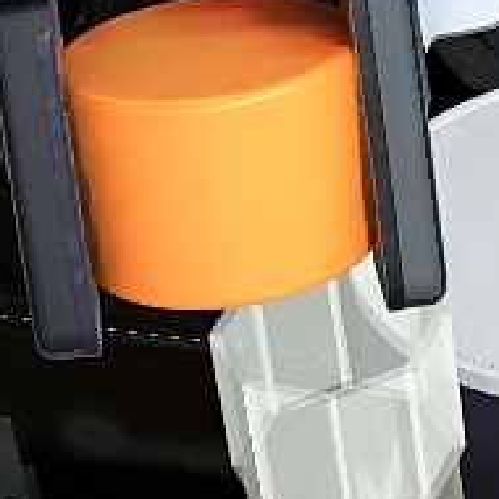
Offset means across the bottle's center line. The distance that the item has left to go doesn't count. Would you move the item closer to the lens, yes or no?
No
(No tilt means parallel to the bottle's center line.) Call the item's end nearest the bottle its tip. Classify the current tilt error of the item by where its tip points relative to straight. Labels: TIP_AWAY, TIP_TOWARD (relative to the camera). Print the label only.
TIP_TOWARD
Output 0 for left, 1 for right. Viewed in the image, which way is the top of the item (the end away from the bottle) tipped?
1
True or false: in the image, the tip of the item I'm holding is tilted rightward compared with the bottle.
False
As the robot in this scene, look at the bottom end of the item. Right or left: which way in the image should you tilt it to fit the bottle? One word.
right
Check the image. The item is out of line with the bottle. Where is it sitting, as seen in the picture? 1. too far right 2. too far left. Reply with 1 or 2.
2
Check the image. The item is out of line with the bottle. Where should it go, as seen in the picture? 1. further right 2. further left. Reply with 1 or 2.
1
